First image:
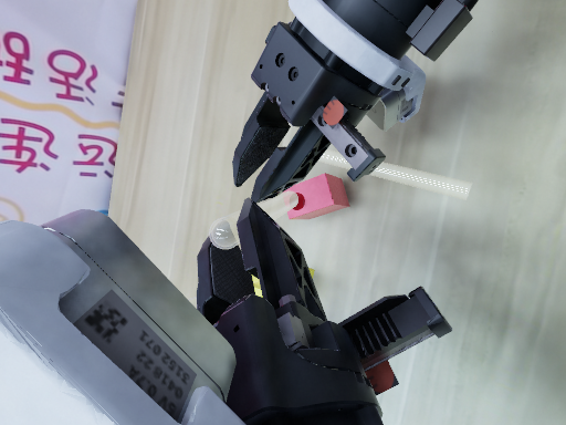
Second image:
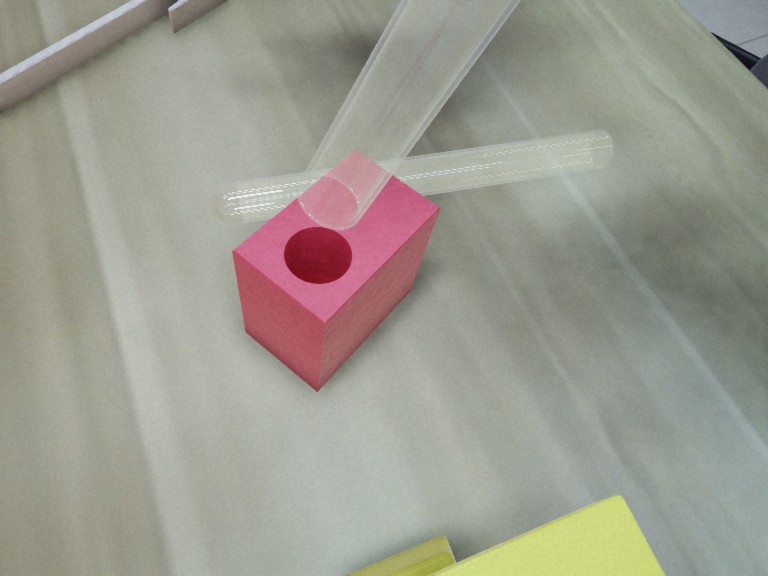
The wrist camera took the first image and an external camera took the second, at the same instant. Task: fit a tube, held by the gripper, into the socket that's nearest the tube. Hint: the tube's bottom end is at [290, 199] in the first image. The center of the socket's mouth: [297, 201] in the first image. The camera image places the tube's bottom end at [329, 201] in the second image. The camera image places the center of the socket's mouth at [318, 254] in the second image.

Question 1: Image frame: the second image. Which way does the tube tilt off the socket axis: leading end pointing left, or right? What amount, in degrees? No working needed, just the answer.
19.0 degrees left
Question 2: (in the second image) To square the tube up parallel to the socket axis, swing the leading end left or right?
right
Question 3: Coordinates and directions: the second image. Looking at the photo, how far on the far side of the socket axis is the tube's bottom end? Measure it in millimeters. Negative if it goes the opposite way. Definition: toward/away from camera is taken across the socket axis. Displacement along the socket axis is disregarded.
2
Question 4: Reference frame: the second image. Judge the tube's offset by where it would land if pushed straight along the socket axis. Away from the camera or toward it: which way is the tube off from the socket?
away
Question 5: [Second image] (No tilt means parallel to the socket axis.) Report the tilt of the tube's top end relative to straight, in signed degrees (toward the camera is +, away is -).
-2.2°
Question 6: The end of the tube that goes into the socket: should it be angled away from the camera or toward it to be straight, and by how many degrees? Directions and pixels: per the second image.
Away from the camera, 2.2°
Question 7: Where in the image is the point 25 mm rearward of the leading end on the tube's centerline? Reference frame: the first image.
[283, 202]
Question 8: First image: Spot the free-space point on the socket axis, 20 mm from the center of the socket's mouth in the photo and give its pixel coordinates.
[286, 200]
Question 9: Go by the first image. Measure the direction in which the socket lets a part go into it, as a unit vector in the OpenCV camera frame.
[0.49, 0.02, 0.87]
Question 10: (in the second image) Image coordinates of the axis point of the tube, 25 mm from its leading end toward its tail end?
[382, 119]
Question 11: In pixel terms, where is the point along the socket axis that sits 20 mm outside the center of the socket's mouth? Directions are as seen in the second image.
[322, 202]
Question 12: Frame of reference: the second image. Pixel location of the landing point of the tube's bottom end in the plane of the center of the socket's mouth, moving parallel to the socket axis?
[325, 248]
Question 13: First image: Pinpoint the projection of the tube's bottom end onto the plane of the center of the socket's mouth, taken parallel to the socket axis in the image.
[299, 200]
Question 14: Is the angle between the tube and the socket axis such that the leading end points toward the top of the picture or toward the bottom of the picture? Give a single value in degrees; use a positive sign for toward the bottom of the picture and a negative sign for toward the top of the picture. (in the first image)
-7.0
